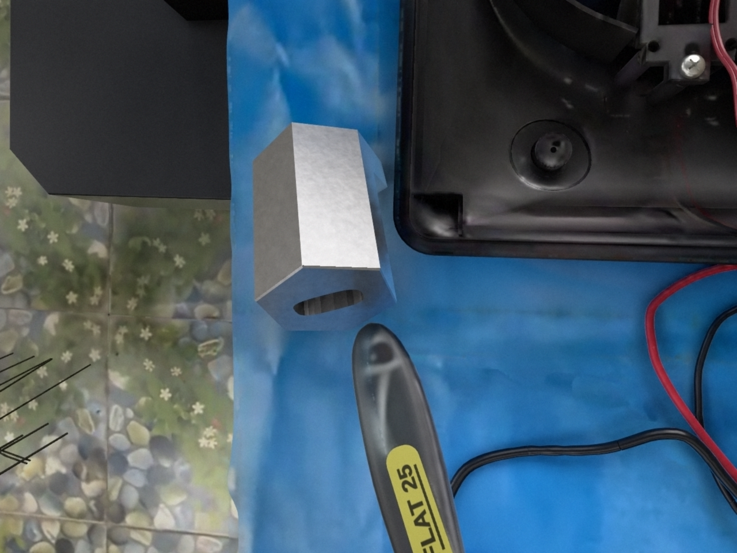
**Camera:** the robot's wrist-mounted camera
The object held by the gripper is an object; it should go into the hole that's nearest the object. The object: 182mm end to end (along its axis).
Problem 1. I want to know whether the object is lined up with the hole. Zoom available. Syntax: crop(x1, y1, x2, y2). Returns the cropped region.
crop(100, 133, 520, 553)
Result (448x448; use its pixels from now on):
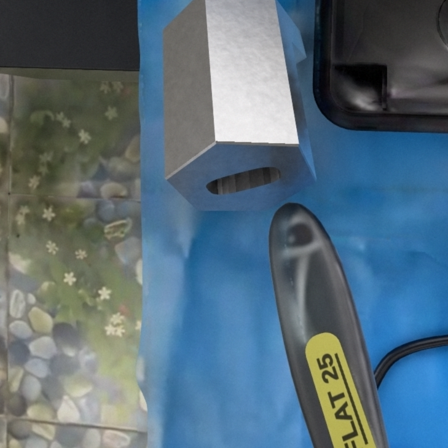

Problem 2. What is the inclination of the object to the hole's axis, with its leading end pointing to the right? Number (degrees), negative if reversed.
-6.0

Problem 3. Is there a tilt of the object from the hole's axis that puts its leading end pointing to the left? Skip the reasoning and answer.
yes

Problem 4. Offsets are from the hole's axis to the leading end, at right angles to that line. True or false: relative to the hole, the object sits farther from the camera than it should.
True

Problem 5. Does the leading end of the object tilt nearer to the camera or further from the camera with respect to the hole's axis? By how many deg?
further, 0.6 degrees
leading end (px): (287, 204)
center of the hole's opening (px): (243, 181)
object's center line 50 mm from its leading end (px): (334, 379)
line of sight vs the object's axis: 63.8 degrees
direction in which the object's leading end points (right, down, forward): [-0.23, -0.82, 0.52]
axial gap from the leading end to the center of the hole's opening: 3 mm
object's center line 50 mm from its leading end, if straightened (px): (313, 384)
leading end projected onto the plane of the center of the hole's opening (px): (286, 193)
